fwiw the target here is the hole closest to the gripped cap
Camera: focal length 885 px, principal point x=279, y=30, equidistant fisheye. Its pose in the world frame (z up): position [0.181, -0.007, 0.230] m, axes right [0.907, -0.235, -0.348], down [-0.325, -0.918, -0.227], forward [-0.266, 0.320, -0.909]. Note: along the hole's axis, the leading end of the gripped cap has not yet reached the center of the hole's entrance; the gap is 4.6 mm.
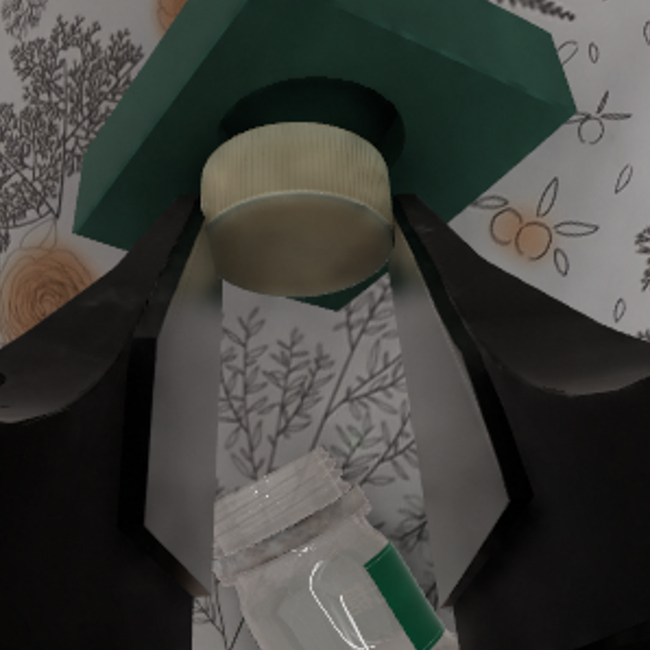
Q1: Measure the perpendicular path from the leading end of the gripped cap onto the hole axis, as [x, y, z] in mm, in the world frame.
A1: [4.2, 1.5, 2.5]

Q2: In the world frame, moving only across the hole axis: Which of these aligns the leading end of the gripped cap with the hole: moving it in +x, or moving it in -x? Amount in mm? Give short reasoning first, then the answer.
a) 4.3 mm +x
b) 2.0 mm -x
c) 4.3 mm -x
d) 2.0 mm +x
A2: Move right ≈ 2.9 mm, along [0.93, -0.19, -0.32]
Move away from the camera ≈ -4.2 mm, along [-0.37, -0.47, -0.80]
x: 2.9 × 0.93 + -4.2 × -0.37 = 4.3 mm
=> a

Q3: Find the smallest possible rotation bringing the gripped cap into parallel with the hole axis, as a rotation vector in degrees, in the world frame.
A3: [0, 0, 1]

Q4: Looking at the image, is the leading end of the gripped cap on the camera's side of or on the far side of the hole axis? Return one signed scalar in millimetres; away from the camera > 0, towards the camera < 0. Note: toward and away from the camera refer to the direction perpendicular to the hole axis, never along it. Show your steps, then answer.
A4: Leading end at x=295, y=182, hole at x=310, y=143
Gap along the axis ≈ 4.6 mm
Pushed straight in, it lands at x=294, y=161
Its miss has a component of 16.2 px away from the camera
Scale that way ≈ 3.86 px/mm
Offset = 16.2 / 3.86 = 4.2 mm
=> 4.2

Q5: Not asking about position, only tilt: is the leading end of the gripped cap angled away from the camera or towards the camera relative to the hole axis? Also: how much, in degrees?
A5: 0 degrees

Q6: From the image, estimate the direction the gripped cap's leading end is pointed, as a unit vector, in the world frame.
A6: [0.01, 0.86, -0.51]

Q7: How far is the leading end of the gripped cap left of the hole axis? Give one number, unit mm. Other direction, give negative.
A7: 2.9

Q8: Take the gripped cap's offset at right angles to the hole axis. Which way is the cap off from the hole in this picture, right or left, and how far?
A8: Left, 2.9 mm
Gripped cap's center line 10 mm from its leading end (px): x=296, y=233
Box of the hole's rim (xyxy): [215, 77, 404, 200]
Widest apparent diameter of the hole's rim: 190 px
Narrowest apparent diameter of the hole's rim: 123 px
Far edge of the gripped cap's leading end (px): x=298, y=234
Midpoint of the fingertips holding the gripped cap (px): x=295, y=186
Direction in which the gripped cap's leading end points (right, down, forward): [-0.01, -0.68, 0.73]
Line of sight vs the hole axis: 50 degrees
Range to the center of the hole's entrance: 14.5 cm
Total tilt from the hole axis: 1 degree
